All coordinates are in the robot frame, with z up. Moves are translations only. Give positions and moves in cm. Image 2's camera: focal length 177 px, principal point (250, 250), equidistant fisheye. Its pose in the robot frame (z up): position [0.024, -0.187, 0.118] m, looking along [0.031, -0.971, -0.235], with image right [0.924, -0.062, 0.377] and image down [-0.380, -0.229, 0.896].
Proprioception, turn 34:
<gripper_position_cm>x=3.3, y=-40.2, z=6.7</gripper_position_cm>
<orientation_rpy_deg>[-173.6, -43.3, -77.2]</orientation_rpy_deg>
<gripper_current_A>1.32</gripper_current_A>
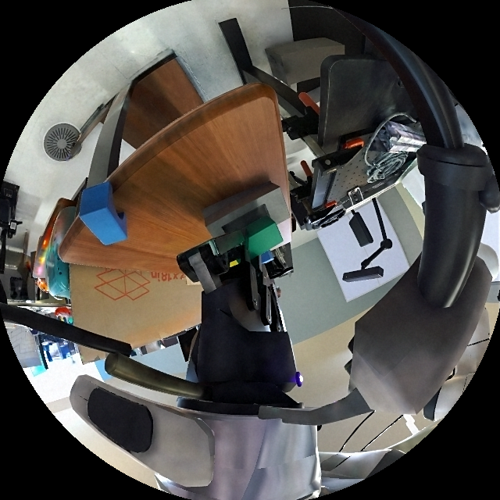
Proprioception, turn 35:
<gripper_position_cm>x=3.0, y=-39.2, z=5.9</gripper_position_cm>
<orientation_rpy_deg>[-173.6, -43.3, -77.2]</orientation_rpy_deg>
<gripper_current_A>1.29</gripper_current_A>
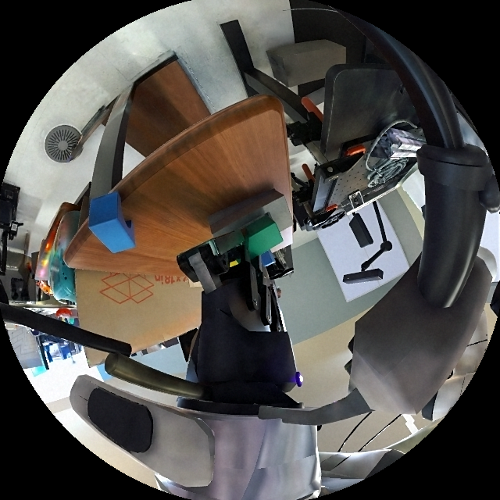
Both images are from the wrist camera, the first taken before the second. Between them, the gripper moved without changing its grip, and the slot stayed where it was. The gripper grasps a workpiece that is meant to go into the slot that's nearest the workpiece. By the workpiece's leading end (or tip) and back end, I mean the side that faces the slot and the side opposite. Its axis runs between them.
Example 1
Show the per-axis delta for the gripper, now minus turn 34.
x=-0.3, y=1.0, z=-0.8
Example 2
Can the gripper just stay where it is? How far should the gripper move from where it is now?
x=0.0, y=0.0, z=0.0
